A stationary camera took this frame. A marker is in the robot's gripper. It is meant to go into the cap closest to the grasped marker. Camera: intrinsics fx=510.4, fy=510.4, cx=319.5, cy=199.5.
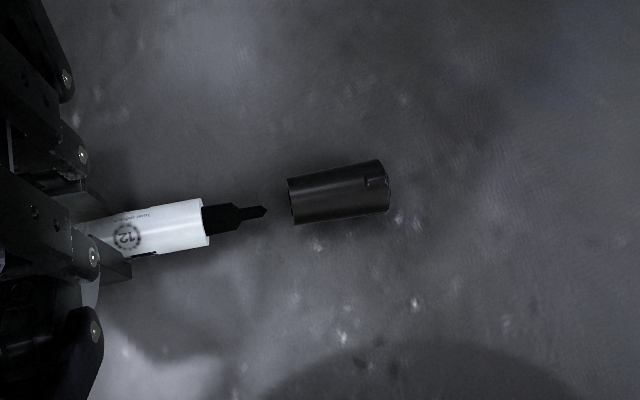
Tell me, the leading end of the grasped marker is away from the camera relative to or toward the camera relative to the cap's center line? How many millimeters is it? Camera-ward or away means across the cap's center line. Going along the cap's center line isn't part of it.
Can't tell exactly from this view: probably between 13.0 mm toward and 16.0 mm away. A closer look or another angle would help.
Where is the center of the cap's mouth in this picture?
(290, 202)
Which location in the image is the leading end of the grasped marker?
(267, 209)
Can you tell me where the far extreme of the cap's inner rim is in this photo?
(289, 202)
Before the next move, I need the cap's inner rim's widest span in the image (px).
32
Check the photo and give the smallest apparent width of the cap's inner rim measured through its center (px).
1
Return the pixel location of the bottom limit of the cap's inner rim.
(293, 217)
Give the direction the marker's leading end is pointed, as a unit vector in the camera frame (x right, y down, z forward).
[0.98, -0.18, 0.11]
